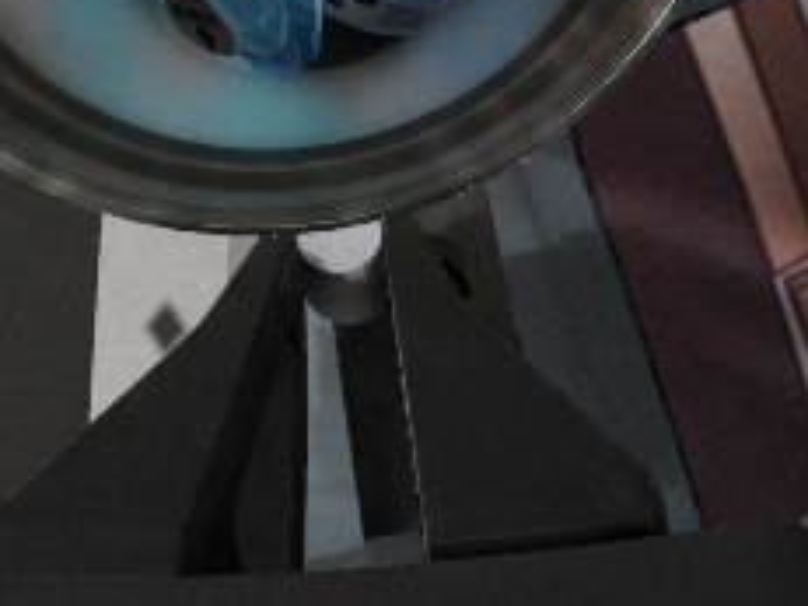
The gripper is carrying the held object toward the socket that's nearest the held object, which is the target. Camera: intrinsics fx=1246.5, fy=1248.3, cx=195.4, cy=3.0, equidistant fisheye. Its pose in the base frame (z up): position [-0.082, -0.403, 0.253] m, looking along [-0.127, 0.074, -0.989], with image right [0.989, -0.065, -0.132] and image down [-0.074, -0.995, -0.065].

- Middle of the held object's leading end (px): [350, 281]
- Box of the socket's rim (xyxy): [371, 233, 472, 322]
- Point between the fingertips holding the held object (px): [343, 245]
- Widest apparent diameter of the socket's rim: 102 px
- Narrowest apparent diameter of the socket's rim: 90 px
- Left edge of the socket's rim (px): [371, 285]
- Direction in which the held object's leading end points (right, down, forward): [0.21, 0.61, 0.77]
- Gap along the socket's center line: 13.9 mm
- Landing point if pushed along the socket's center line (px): [358, 319]
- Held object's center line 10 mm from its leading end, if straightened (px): [344, 250]
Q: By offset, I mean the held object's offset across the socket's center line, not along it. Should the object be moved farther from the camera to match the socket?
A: Yes
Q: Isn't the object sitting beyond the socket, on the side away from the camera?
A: No
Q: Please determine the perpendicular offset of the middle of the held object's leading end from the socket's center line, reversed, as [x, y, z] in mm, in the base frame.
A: [10.0, 5.3, -3.0]
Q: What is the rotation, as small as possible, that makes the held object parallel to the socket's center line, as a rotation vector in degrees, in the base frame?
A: [0, 1, 0]
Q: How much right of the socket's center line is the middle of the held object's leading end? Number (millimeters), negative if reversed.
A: -10.4
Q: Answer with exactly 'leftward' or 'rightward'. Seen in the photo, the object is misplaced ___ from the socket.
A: leftward
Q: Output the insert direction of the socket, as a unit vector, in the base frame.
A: [0.05, -0.56, -0.83]
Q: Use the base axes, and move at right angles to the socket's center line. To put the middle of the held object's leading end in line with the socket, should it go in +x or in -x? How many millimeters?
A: +x, 10.0 mm
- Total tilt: 1°
